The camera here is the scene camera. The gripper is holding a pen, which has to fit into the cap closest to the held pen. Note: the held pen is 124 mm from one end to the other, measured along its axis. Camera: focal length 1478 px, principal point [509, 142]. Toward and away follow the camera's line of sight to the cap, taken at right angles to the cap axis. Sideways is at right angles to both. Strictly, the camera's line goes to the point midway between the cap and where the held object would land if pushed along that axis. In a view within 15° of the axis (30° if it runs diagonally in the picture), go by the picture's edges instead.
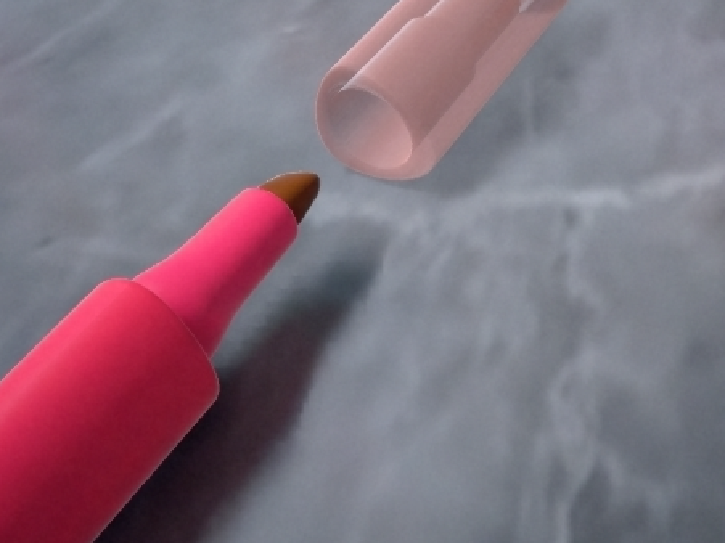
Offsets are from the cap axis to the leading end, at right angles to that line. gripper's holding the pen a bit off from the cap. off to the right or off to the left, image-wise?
to the left

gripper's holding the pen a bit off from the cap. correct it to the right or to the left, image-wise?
to the right

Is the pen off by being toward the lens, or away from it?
Toward the lens, 2 mm.

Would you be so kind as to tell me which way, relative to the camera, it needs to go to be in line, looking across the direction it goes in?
Away from the camera

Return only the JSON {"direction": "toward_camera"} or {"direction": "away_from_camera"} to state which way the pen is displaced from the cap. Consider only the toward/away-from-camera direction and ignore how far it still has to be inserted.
{"direction": "toward_camera"}
